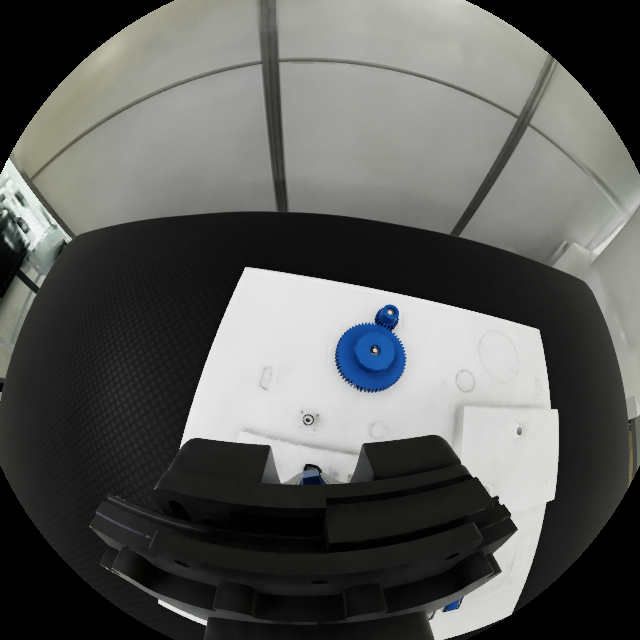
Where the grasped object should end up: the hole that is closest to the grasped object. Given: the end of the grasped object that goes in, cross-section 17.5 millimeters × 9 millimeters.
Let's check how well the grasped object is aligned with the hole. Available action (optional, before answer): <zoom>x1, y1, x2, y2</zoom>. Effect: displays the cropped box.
<zoom>270, 440, 370, 540</zoom>
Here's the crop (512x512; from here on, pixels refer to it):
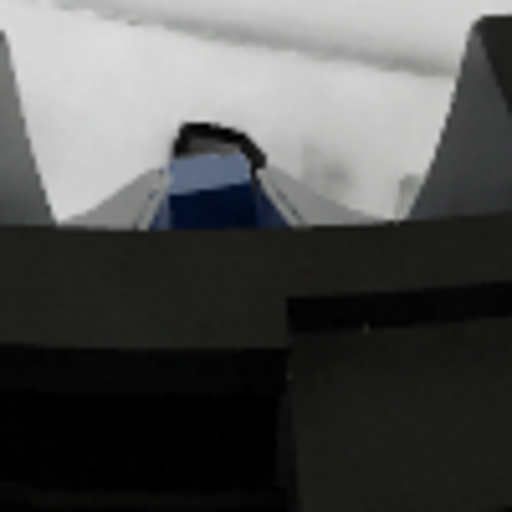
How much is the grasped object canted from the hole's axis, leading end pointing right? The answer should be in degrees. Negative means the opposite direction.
-1
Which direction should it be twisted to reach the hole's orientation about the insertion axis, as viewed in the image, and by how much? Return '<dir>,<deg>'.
clockwise,22
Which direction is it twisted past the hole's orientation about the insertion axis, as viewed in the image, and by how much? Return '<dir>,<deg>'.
counterclockwise,22
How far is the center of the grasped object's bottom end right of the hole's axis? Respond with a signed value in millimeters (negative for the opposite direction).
0.3
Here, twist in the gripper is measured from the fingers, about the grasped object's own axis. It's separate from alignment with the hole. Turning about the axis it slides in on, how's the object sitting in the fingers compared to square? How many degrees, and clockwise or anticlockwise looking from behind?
10 degrees anticlockwise
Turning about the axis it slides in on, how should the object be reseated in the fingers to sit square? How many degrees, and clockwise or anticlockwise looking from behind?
10 degrees clockwise
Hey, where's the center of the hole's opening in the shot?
[212, 200]
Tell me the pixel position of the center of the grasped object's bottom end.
[214, 210]
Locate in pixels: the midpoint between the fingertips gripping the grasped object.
[207, 193]
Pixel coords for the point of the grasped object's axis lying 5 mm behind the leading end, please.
[215, 220]
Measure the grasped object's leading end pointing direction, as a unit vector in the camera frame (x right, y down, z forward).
[-0.05, 0.36, 0.93]
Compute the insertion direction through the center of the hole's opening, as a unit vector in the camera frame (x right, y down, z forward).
[-0.04, 0.48, 0.88]
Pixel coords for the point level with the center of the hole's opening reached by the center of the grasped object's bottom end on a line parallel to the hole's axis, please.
[214, 200]
